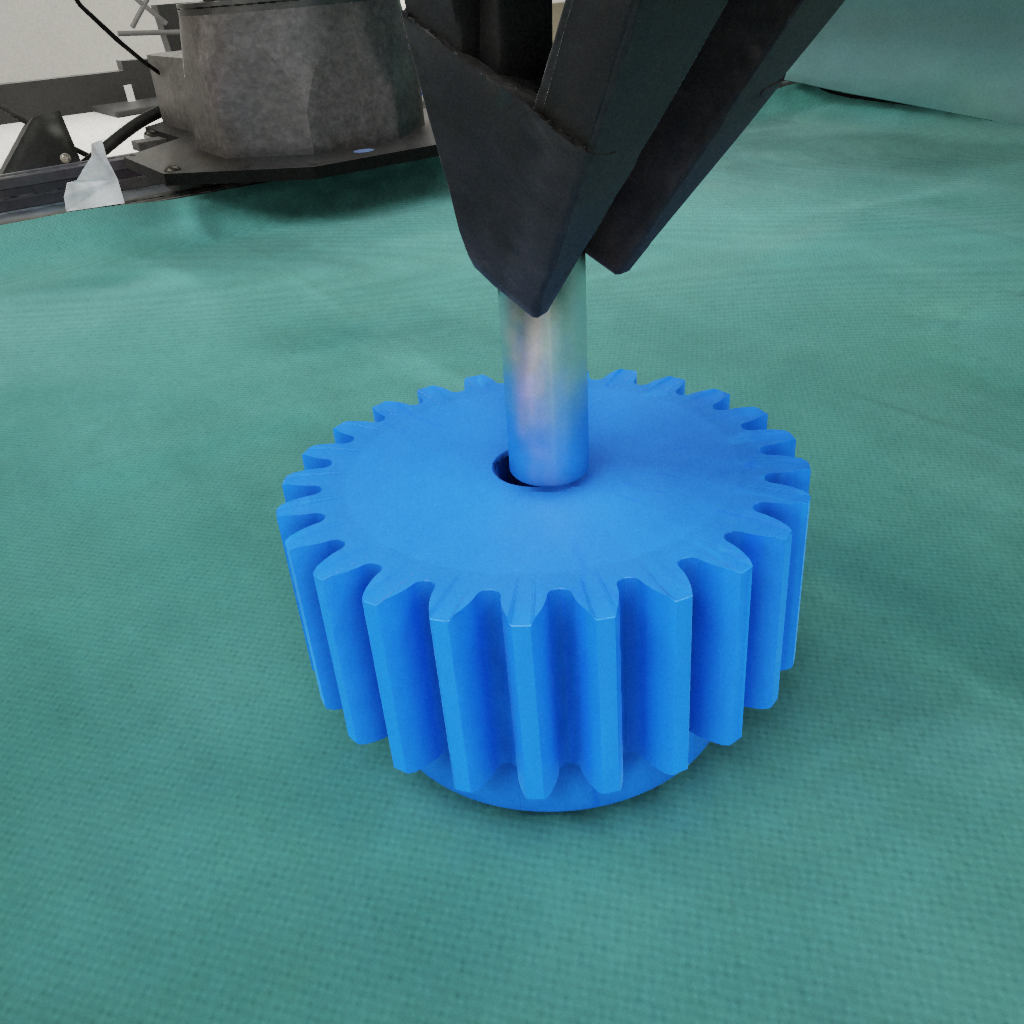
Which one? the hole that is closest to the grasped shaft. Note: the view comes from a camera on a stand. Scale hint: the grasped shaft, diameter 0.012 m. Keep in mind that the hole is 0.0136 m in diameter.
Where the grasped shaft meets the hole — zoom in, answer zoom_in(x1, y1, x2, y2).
zoom_in(400, 220, 710, 530)
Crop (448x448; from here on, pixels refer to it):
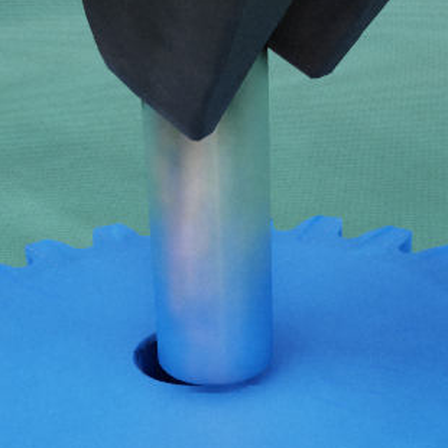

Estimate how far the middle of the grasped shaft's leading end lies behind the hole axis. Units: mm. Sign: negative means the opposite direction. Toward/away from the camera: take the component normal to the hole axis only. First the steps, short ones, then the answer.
Lower end at (215, 359), hole at (201, 352)
Gap along the axis ≈ 0.9 mm
Pushed straight in, it lands at (216, 367)
Its miss has a component of 16.1 px toward the viewer
Scale that way ≈ 4.4 px/mm
Offset = 16.1 / 4.4 = 3.7 mm
Answer: -3.7

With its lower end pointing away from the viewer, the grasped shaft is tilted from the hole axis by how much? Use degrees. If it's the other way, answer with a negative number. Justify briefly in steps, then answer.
Lower end at (215, 359)
20 mm back along its center line: (208, 178)
If it were straight, that would be at (204, 177)
The difference has a component of 0.8 px toward the viewer
At about 3.63 px/mm, that's 0.8 / 3.63 = 0.2 mm
Its back end leans asin(0.2 / 20) = 1° that way, so its lower end points away from the viewer
Answer: 1

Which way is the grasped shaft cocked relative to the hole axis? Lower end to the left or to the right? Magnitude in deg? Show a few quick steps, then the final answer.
Lower end at (215, 359)
20 mm back along its center line: (208, 178)
If it were straight, that would be at (204, 177)
The difference has a component of 3.7 px to the right
At about 10.3 px/mm, that's 3.7 / 10.3 = 0.4 mm
Its back end leans asin(0.4 / 20) = 1° that way, so its lower end points to the left
Answer: left, 1°
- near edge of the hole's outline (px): (203, 382)
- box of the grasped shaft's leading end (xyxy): [158, 332, 273, 387]
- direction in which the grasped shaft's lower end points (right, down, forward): [0.06, 0.86, 0.52]
